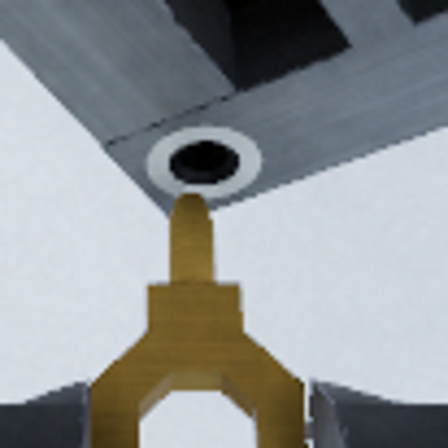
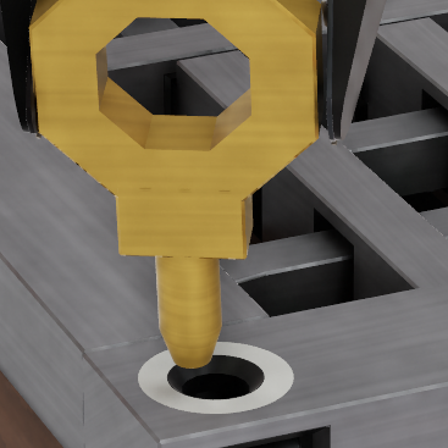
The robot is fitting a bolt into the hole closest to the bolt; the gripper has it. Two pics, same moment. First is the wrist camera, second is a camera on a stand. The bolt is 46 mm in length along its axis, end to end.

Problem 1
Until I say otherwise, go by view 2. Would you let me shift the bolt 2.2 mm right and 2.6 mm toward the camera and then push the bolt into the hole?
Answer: No. That move goes the wrong way. Tilt the bolt's back end 7.6° away from the camera, pivoting on its leading end. Shift the bolt 2.2 mm right and 2.6 mm away from the camera. Then guide it straight in.
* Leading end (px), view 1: [190, 197]
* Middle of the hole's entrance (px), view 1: [204, 163]
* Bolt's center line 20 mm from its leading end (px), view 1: [194, 340]
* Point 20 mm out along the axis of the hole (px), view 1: [212, 292]
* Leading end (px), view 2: [192, 359]
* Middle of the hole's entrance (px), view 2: [215, 377]
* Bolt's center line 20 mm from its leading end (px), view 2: [183, 183]
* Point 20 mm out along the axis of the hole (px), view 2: [214, 189]
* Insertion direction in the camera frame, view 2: [0.02, 0.91, 0.42]
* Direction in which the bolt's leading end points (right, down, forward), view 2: [0.06, 0.84, 0.53]
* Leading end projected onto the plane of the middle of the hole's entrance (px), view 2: [192, 390]
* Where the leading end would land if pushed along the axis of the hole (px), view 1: [189, 177]
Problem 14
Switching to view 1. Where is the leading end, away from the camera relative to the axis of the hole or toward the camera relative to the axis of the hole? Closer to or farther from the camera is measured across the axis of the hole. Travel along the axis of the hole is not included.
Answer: Away
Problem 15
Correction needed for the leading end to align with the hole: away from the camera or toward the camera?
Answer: Toward
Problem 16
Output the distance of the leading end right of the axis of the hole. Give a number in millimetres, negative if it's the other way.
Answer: -2.1
